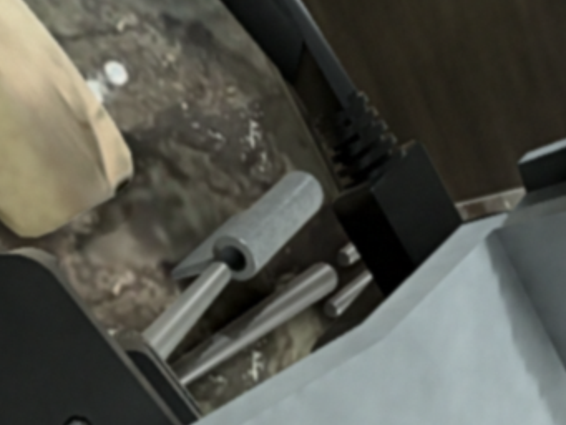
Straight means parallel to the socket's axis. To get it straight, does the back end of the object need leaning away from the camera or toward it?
Away from the camera
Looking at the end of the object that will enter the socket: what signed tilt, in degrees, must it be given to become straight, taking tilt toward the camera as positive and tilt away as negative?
7°
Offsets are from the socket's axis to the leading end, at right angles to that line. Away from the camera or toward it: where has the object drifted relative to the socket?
Away from it
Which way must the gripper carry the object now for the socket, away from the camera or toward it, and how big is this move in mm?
Toward the camera, 5.6 mm.
